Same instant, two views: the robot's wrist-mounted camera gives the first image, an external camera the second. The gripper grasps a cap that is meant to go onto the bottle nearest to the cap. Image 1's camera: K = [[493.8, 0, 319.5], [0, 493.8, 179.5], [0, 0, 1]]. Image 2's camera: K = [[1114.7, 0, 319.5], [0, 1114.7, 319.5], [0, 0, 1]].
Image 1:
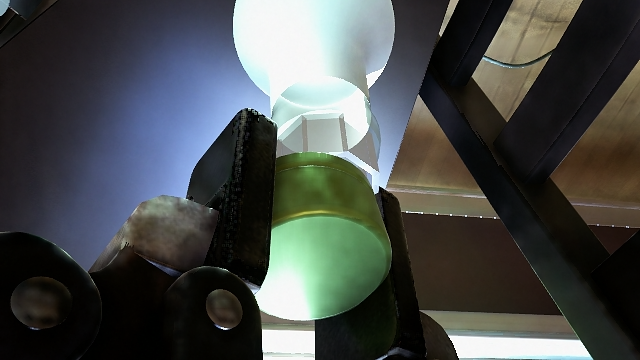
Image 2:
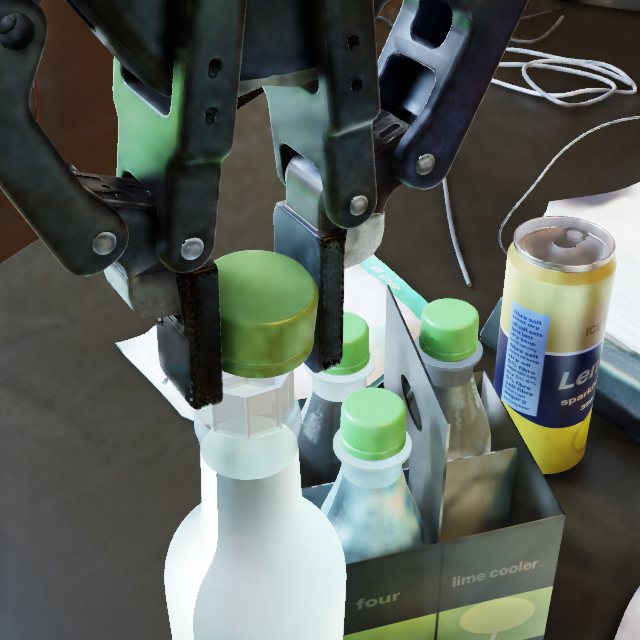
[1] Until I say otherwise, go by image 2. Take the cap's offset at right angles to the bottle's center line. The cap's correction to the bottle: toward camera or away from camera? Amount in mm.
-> Toward camera, 4 mm.

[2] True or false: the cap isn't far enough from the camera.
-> False

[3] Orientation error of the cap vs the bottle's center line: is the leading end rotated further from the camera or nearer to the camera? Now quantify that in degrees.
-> Further, 7°

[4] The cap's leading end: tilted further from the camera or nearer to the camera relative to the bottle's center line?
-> Further

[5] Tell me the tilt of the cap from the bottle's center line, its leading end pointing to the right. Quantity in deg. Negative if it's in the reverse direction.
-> -5

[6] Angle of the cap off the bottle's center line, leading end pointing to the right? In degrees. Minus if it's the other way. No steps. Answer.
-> -5
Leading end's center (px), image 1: (304, 210)
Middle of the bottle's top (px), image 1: (327, 191)
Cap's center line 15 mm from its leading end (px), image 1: (313, 267)
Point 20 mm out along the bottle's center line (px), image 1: (334, 273)
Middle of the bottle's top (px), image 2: (245, 367)
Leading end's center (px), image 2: (254, 337)
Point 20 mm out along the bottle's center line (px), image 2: (241, 295)
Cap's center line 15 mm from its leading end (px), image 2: (258, 288)
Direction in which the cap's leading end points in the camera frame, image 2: [-0.09, 0.75, 0.65]
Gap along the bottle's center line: 6 mm
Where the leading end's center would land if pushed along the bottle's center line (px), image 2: (255, 356)
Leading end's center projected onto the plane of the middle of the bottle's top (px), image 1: (304, 190)

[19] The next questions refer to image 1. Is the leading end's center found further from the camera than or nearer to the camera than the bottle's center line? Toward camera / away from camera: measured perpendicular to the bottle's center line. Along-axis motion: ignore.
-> Nearer

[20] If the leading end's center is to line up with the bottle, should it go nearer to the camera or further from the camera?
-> Further
